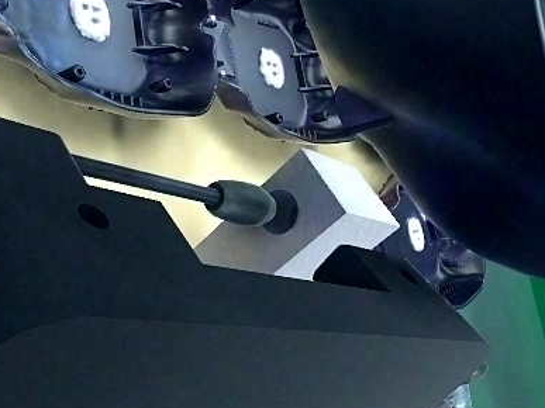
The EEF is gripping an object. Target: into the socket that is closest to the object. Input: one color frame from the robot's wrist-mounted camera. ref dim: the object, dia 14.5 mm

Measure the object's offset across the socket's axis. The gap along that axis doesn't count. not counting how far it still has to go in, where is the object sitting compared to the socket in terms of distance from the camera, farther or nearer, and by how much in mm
farther, 4.0 mm

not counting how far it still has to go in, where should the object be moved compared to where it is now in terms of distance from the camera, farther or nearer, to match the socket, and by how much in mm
nearer, 4.0 mm

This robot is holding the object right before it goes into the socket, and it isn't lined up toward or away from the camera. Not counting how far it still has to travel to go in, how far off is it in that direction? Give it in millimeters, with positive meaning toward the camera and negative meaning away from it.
-4.0 mm
